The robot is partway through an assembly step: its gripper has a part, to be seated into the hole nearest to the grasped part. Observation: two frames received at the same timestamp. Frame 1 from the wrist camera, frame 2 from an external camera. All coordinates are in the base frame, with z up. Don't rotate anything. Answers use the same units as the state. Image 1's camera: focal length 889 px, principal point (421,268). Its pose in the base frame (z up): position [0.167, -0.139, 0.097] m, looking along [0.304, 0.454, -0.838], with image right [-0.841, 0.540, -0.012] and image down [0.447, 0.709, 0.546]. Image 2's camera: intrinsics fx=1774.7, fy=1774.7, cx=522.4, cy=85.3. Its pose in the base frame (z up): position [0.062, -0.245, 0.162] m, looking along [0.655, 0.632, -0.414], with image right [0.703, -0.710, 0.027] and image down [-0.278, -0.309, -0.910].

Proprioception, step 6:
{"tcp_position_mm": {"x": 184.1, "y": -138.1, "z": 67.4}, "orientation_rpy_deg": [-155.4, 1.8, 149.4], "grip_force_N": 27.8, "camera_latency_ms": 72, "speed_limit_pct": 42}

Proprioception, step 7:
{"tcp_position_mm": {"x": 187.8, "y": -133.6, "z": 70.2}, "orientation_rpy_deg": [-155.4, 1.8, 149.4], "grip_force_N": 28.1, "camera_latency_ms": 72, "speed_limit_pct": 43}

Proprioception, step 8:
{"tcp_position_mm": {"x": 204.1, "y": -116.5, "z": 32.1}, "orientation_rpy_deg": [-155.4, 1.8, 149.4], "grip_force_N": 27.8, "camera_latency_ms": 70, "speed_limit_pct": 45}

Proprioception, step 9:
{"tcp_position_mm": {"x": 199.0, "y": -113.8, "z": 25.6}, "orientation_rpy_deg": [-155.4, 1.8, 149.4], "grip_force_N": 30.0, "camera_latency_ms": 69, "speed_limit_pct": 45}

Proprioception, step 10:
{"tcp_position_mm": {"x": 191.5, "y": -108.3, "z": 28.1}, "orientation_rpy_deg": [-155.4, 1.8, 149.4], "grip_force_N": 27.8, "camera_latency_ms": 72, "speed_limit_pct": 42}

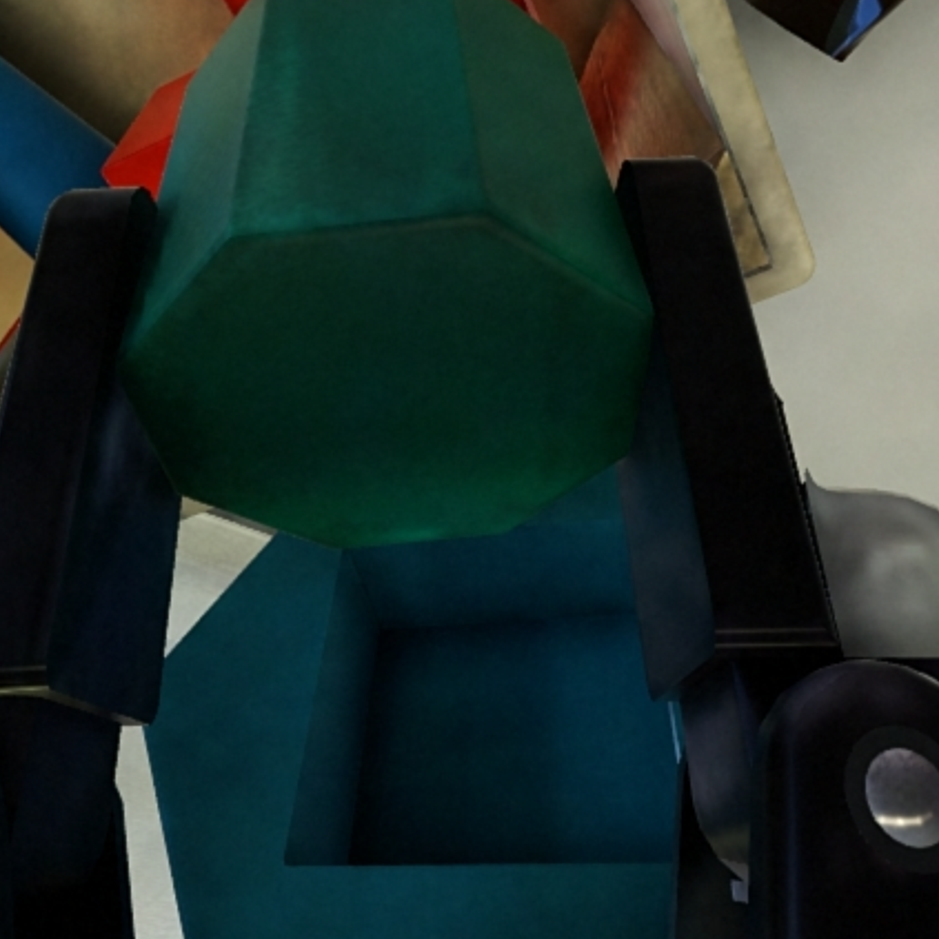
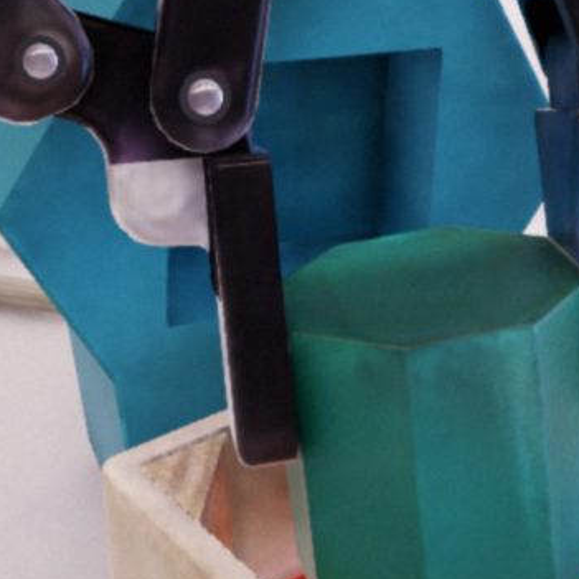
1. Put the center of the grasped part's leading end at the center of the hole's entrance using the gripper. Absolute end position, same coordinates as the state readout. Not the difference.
{"x": 205.1, "y": -70.2, "z": 36.4}
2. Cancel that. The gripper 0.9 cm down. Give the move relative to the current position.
{"x": 0.0, "y": 0.0, "z": -9.0}
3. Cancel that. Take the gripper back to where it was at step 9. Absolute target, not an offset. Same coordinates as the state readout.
{"x": 199.0, "y": -113.8, "z": 25.6}
